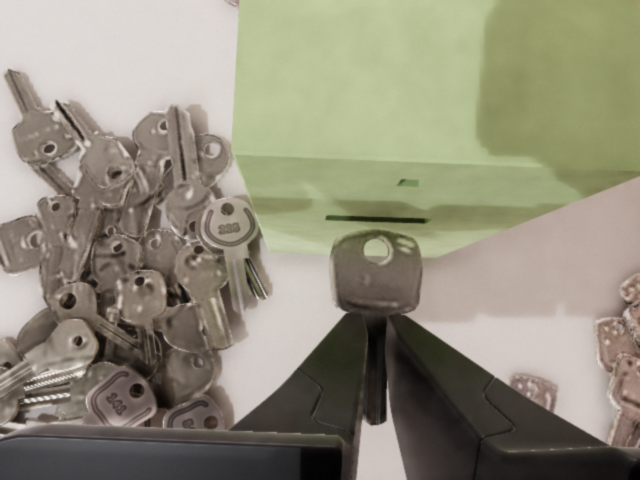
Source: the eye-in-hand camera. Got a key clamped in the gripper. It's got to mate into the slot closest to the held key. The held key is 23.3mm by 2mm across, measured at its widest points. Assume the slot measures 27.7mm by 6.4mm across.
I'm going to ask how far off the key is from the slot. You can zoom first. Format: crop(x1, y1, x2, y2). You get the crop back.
crop(220, 130, 570, 480)
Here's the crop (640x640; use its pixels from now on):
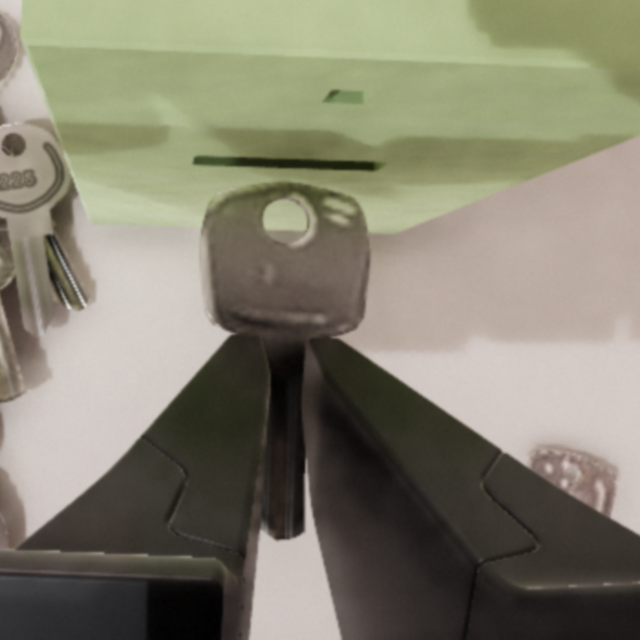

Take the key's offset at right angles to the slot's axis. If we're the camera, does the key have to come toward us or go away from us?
away from us

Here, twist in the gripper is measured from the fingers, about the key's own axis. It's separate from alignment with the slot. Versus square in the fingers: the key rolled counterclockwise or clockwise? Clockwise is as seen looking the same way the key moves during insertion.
clockwise

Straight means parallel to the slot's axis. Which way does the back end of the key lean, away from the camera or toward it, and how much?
Toward the camera, 2 degrees.

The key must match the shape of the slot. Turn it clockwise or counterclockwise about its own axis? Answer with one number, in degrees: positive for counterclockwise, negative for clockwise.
-1
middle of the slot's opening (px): (288,163)
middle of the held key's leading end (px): (286,182)
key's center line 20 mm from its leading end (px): (284,328)
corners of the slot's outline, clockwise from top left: (194,155), (389,162), (376,171), (191,165)
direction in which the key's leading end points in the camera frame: [0.04, -0.98, 0.19]
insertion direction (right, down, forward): [0.02, -0.99, 0.16]
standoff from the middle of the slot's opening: 3.6 mm
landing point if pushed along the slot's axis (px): (286,157)
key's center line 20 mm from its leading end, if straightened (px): (286,328)
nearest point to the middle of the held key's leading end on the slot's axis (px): (288,188)
